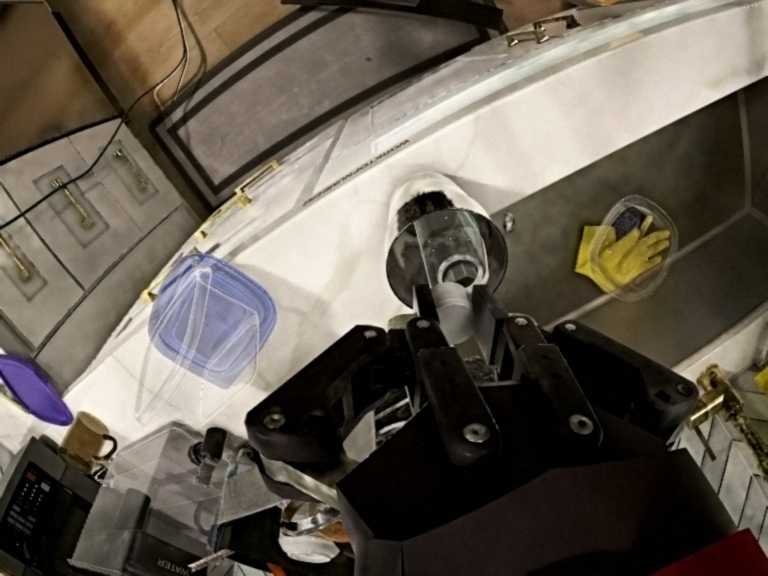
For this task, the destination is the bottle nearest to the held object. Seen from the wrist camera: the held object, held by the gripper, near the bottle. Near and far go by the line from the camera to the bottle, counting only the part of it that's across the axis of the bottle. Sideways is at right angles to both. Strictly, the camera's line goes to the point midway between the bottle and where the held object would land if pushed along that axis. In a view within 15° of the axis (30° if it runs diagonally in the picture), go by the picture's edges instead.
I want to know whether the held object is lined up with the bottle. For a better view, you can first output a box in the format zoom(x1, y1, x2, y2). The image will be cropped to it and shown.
zoom(360, 230, 510, 380)
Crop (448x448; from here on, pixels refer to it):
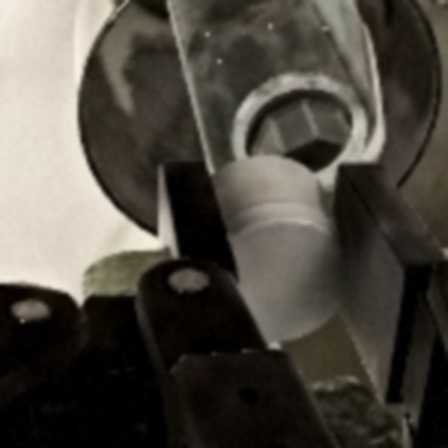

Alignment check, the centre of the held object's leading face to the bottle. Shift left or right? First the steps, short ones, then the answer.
Leading end at [257, 215], bottle at [316, 177]
Gap along the axis ≈ 5.8 mm
Pushed straight on, it lands at [252, 194]
Its miss has a component of 66.3 px left
Scale that way ≈ 5.99 px/mm
Offset = 66.3 / 5.99 = 11.1 mm
Answer: right

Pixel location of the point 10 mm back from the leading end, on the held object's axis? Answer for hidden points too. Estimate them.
[267, 251]

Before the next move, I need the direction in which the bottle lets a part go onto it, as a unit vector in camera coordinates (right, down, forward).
[-0.03, -0.55, 0.83]

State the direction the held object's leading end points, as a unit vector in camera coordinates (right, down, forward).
[-0.01, -0.53, 0.85]

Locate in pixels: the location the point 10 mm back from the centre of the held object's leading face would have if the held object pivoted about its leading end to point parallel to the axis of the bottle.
[268, 252]

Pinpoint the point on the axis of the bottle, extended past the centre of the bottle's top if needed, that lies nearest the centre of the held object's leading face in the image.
[323, 197]
